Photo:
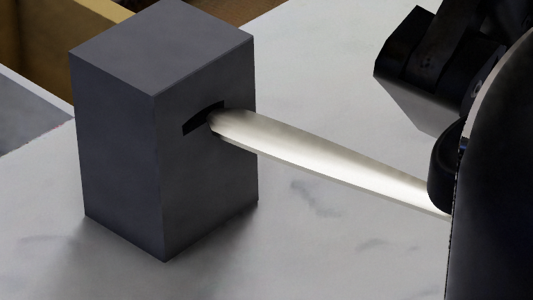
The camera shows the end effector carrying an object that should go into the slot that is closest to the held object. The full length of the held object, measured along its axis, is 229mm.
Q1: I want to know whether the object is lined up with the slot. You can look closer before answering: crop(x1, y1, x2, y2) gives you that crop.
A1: crop(130, 0, 370, 240)
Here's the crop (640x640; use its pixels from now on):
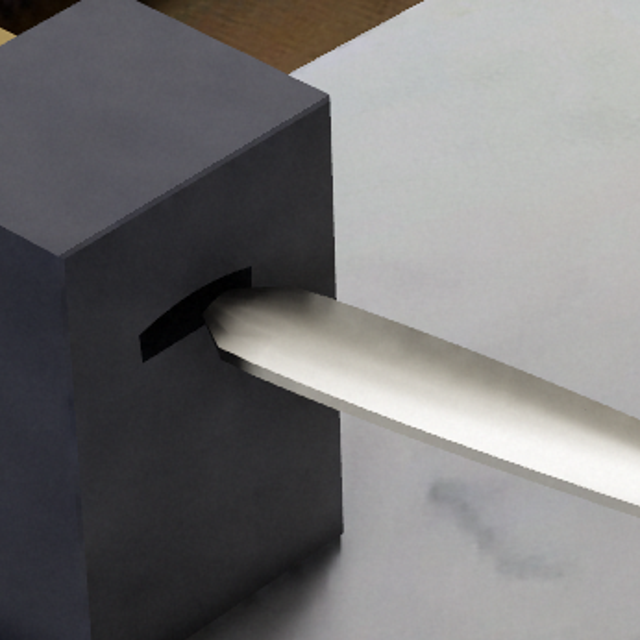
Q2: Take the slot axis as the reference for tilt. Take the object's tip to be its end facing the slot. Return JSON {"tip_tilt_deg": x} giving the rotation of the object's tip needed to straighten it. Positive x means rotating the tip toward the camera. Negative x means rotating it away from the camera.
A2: {"tip_tilt_deg": -7}
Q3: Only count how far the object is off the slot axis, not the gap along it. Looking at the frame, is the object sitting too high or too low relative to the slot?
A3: Too high
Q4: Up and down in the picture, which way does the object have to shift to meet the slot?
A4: Down
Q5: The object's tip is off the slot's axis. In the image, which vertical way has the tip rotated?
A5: Down
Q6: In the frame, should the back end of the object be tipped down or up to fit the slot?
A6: down
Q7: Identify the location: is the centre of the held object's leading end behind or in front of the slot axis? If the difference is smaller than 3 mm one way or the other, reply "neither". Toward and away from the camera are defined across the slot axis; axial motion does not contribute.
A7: neither
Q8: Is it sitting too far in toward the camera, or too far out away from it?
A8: Too far in toward the camera
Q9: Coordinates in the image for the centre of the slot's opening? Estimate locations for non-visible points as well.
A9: (196, 310)
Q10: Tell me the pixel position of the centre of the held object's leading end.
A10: (216, 305)
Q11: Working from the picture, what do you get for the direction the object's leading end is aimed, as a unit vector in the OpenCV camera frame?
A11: [-0.83, -0.32, 0.45]
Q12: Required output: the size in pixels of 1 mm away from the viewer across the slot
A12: 4.7
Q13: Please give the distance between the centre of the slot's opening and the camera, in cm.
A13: 61.0 cm
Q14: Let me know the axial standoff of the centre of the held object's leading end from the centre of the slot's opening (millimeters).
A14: 3.6 mm
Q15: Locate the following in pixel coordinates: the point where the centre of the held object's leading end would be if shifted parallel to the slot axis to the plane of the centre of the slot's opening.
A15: (196, 294)
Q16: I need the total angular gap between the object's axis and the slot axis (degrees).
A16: 9°
